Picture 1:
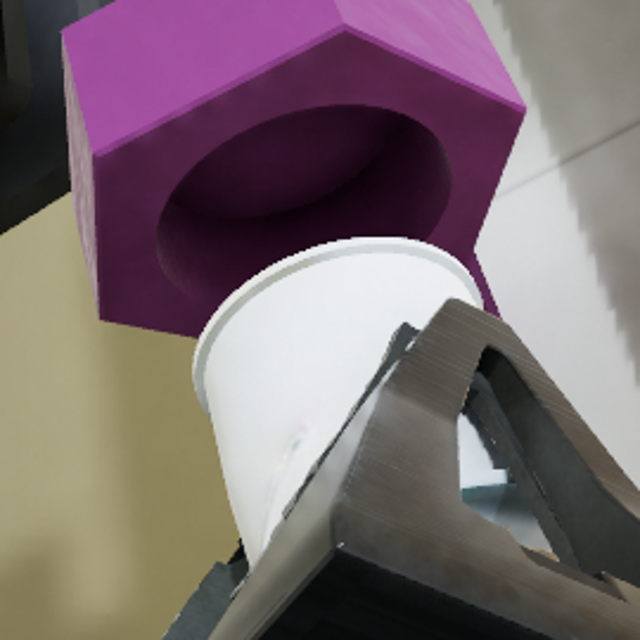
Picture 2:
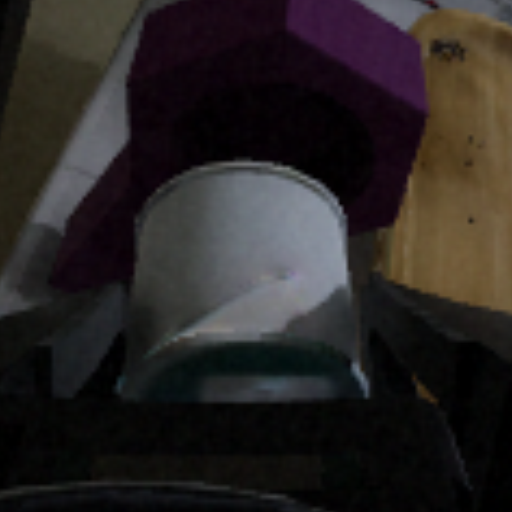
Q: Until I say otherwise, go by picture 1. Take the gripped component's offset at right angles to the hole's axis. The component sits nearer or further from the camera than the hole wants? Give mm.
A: Further, 5 mm.

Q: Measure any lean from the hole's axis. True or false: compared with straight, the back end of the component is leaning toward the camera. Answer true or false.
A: true

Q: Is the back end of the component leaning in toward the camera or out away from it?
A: toward

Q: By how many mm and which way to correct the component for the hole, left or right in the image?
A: 2 mm right

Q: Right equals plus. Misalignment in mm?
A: -2 mm
